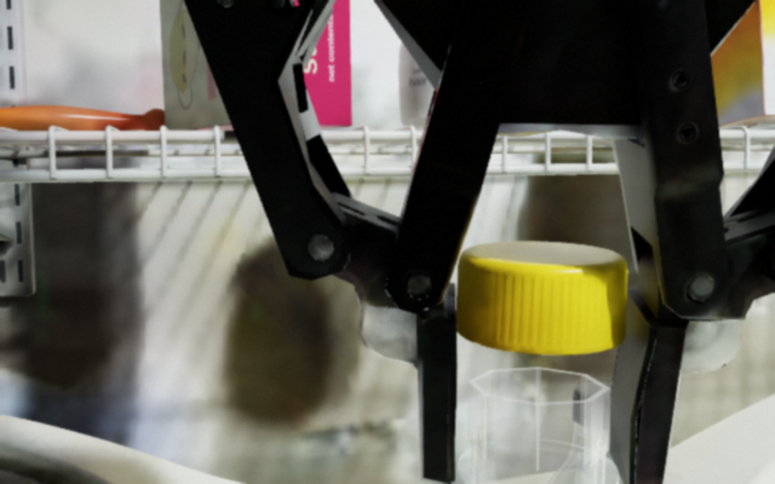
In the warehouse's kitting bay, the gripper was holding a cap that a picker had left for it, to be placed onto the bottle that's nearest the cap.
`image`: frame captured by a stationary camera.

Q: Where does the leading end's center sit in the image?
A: (538, 331)
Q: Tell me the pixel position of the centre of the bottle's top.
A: (538, 384)
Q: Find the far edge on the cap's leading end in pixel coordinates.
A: (539, 312)
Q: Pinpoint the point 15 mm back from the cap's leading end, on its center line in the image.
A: (541, 261)
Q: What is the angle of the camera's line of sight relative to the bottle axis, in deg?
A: 75°
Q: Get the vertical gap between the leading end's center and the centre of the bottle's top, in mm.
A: 11.1 mm
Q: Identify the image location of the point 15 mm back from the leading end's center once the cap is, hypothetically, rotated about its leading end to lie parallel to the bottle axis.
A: (539, 260)
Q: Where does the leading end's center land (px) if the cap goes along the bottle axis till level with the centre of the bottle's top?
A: (537, 383)
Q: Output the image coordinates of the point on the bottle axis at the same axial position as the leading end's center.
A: (538, 332)
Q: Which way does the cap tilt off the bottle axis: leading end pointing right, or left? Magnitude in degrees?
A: Left, 1°
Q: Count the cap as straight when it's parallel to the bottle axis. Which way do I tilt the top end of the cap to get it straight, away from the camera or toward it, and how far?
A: Away from the camera, 3 degrees
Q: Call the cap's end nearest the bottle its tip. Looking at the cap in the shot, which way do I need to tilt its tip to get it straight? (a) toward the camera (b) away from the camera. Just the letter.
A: a
